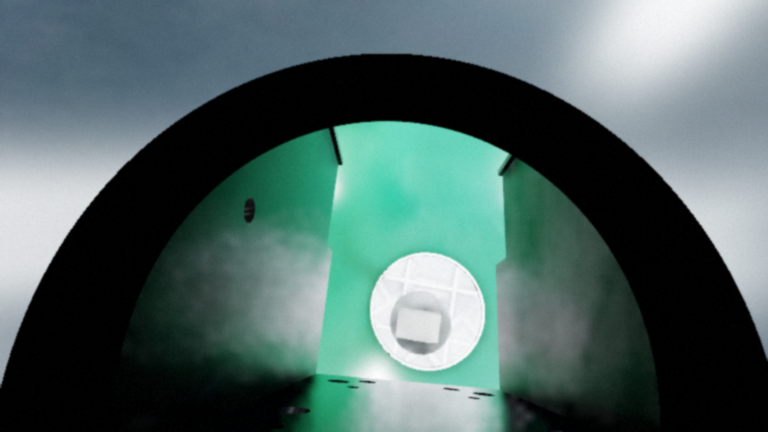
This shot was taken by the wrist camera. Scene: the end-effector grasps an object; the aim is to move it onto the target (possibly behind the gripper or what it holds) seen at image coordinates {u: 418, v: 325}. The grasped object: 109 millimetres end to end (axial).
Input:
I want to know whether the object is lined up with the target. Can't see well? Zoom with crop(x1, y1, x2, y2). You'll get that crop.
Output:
crop(300, 142, 590, 432)
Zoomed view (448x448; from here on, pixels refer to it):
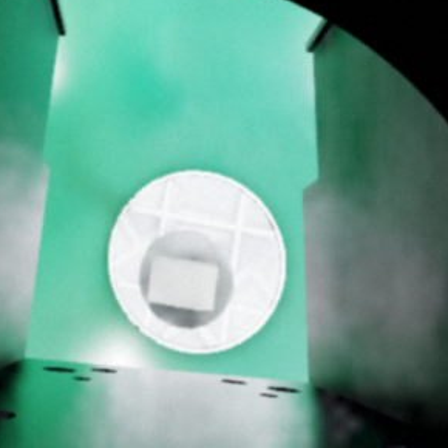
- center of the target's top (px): (182, 284)
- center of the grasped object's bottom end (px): (170, 274)
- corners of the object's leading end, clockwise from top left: (41, 170), (311, 190), (318, 394), (13, 367)
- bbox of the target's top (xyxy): [145, 254, 220, 314]
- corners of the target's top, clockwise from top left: (152, 254), (220, 266), (213, 314), (145, 301)
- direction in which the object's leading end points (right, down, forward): [0.01, 0.35, 0.94]
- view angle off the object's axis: 5°
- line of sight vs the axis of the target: 5°
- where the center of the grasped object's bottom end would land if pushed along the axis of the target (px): (174, 264)
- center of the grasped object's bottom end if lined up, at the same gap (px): (180, 299)

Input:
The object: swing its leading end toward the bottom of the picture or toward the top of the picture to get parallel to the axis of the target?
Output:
up

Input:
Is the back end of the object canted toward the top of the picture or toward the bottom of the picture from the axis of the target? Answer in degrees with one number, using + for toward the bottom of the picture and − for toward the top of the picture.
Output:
-8

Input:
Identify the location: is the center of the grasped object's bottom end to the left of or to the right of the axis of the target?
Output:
left

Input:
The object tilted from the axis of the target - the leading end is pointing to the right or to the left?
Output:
left

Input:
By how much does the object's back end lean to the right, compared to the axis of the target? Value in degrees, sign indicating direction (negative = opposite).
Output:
6

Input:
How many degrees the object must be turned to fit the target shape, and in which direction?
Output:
6° clockwise

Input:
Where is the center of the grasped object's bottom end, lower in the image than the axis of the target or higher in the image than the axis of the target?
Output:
higher

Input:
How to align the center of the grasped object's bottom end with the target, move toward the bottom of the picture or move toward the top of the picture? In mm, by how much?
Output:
down, 5.1 mm
